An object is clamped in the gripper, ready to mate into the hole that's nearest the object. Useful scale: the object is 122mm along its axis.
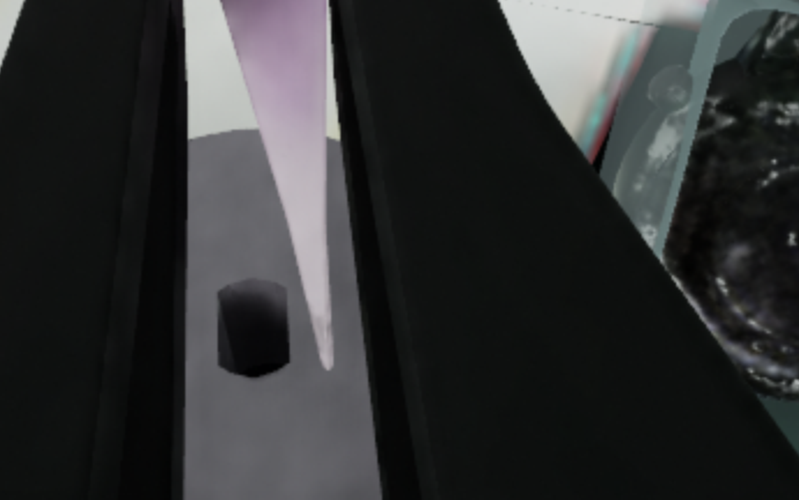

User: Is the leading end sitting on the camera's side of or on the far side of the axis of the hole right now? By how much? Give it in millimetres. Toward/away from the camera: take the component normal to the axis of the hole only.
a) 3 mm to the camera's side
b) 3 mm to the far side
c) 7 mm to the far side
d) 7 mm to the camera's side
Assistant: d

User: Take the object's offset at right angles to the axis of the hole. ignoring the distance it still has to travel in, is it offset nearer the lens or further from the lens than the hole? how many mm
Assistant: nearer the lens, 7 mm

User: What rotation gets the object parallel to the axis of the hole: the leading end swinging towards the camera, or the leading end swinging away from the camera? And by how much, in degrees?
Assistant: 3.6 deg away
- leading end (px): (326, 339)
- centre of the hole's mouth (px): (252, 327)
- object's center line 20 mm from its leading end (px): (307, 211)
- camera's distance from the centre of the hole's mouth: 18.4 cm
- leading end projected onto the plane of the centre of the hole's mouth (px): (334, 386)
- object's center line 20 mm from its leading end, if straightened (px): (307, 225)
